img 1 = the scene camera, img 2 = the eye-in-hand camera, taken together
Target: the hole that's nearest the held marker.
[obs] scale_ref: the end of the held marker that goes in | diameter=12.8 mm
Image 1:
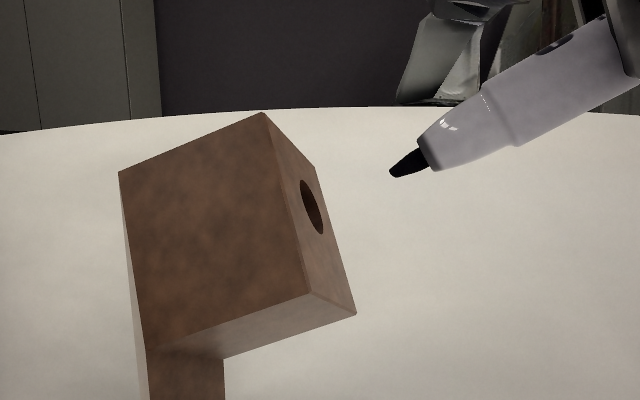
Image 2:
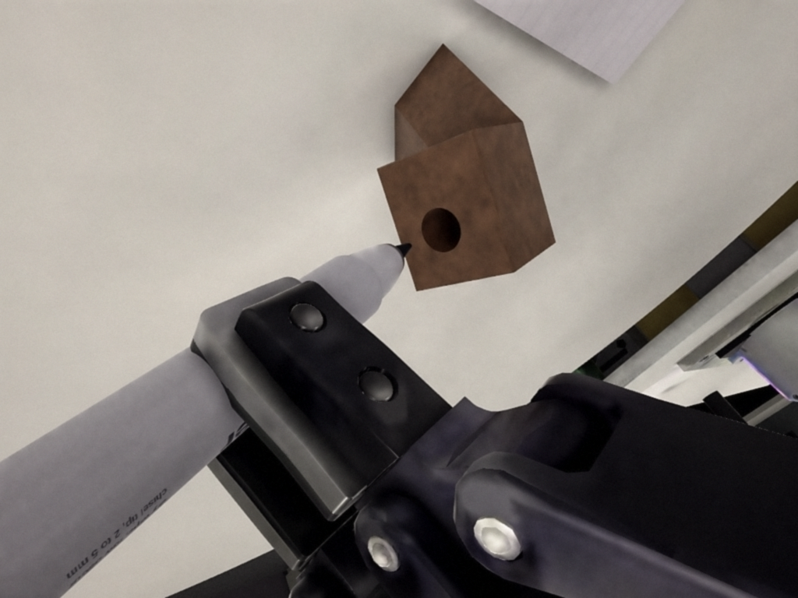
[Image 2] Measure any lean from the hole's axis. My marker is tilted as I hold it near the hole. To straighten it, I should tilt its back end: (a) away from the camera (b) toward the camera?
a

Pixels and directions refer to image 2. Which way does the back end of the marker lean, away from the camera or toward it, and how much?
Toward the camera, 3.4 degrees.

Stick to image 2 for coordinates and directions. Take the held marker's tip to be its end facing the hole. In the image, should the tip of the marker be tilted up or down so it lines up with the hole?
down

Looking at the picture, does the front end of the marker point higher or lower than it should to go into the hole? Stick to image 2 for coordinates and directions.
higher

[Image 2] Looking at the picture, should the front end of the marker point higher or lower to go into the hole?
lower
